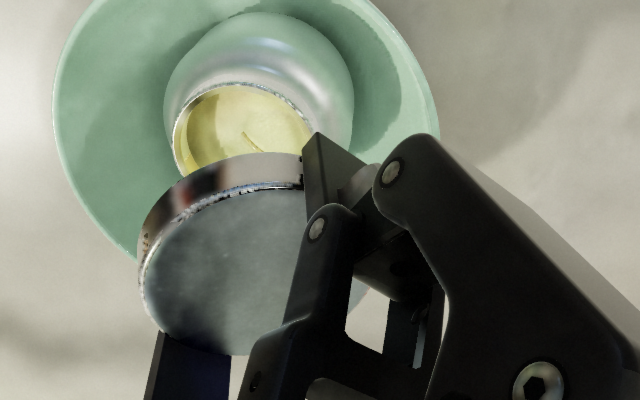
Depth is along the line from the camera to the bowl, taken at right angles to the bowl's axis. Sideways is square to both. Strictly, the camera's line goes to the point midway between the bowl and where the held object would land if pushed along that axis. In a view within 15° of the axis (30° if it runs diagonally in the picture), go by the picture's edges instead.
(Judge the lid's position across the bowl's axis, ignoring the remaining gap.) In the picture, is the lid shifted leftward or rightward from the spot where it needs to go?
It's shifted rightward.
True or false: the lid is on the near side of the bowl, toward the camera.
True
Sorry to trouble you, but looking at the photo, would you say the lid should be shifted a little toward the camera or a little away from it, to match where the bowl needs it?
away
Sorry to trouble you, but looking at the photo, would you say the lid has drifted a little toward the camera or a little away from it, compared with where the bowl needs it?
toward
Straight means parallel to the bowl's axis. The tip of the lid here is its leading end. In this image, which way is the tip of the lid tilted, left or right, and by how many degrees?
Left, 21.3 degrees
